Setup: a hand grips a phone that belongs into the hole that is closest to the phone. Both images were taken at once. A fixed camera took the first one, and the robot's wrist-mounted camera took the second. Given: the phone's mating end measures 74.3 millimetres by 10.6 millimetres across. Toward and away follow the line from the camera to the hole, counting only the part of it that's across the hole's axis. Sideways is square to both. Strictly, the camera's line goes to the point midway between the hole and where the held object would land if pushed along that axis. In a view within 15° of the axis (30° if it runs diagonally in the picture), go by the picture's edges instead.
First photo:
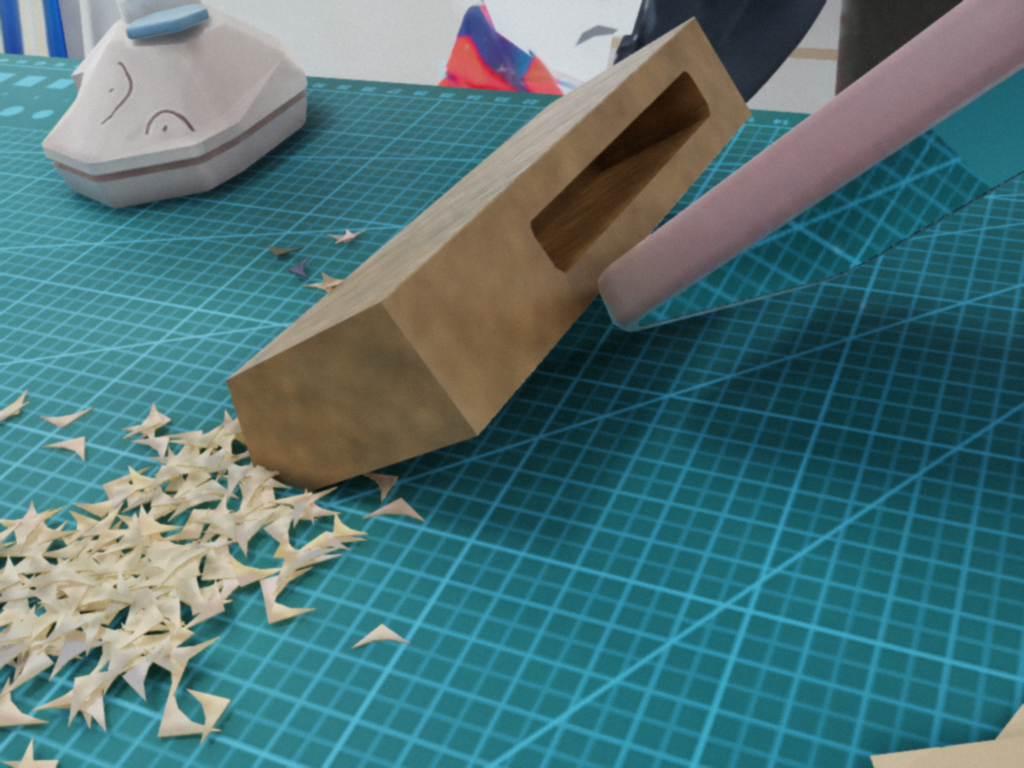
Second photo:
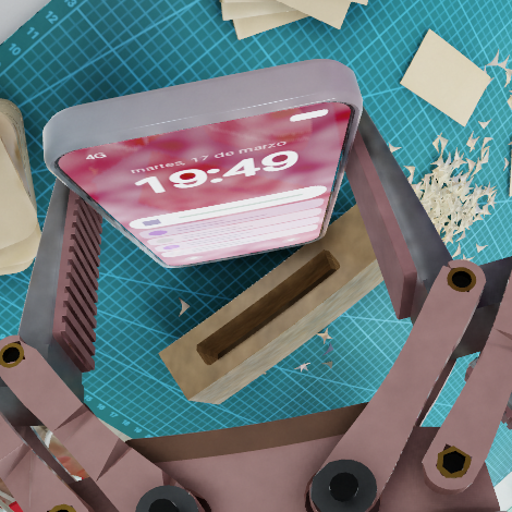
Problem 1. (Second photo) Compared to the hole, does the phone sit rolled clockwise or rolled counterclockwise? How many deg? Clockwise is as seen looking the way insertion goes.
26 degrees clockwise

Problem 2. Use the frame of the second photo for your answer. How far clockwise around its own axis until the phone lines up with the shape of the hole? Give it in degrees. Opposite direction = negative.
-26

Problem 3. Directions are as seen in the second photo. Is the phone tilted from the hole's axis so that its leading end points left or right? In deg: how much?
10 degrees left

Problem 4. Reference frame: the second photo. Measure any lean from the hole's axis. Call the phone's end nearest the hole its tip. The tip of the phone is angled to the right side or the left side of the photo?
It is angled to the left side.

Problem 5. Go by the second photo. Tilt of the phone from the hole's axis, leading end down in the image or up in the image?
Up

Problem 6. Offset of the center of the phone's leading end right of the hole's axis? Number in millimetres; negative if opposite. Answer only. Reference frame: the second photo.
-10

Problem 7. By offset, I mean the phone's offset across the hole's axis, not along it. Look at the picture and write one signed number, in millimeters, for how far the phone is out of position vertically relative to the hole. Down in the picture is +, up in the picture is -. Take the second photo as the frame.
-28 mm

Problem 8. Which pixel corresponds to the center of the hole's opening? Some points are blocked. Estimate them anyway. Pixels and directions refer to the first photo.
[630, 162]

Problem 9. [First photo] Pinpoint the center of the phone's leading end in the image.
[718, 285]

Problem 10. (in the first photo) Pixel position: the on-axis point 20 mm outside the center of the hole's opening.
[708, 121]

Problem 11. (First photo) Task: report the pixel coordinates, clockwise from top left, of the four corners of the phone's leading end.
[595, 286], [803, 241], [823, 284], [617, 338]

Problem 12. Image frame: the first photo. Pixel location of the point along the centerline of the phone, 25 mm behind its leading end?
[807, 228]

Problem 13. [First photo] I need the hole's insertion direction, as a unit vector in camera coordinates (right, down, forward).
[-0.67, 0.25, 0.70]

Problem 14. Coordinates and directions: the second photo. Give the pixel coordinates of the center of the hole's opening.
[267, 308]

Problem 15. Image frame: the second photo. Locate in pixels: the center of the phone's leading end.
[242, 245]

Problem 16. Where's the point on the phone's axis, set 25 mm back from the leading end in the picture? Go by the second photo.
[238, 234]

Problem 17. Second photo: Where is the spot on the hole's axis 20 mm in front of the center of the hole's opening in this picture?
[257, 299]

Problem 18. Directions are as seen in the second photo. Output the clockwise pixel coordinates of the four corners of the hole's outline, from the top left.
[194, 346], [326, 247], [342, 266], [207, 367]

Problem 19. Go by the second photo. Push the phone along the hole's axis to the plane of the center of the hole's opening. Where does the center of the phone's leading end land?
[246, 250]

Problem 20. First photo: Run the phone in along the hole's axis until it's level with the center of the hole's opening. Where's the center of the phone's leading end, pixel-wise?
[689, 296]
